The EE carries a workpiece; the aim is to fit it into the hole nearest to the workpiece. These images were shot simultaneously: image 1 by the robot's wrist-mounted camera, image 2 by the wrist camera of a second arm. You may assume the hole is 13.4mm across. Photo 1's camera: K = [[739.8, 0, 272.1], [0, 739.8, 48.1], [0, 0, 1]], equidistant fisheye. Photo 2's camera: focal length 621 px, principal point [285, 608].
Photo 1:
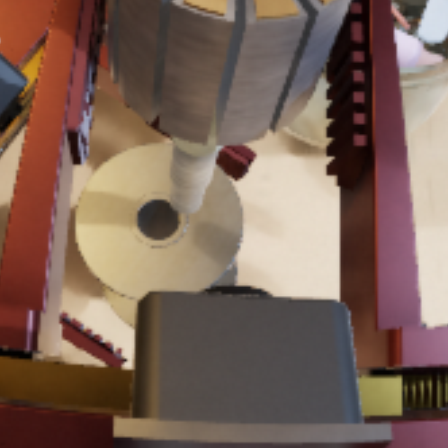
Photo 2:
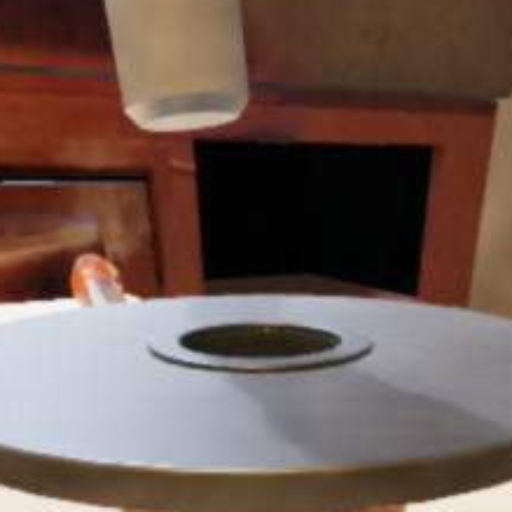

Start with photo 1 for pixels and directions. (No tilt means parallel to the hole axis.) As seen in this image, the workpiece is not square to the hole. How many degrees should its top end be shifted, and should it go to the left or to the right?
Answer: 6 degrees, to the left

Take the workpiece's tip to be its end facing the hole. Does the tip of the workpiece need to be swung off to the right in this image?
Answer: Yes.

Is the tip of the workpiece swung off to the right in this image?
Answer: No.

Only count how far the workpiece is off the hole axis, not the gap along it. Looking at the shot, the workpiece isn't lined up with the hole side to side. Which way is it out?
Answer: Right

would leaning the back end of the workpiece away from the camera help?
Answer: no

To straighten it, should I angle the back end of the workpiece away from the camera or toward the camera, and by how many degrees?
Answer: Toward the camera, 2 degrees

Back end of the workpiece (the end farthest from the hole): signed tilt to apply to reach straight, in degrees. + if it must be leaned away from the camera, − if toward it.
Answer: -2°
